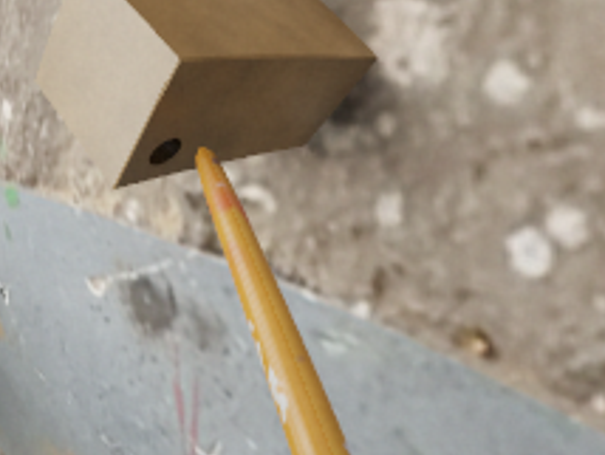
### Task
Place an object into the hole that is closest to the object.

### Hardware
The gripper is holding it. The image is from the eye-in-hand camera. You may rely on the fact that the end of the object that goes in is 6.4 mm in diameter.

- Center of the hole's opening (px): [165, 151]
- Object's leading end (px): [202, 150]
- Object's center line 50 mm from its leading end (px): [279, 343]
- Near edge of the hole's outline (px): [159, 145]
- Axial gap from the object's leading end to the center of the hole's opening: 5.7 mm
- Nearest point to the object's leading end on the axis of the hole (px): [179, 169]
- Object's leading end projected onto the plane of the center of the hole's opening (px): [188, 132]
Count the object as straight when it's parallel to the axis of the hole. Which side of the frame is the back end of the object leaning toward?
Left
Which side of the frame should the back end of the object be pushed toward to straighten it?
Right
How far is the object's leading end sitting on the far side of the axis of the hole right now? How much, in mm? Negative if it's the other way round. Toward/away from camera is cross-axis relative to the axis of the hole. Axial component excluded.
-0.9
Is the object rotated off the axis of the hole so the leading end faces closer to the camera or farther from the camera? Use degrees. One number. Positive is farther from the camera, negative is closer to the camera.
17
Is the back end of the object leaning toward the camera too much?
Yes
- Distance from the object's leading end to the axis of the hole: 6.7 mm
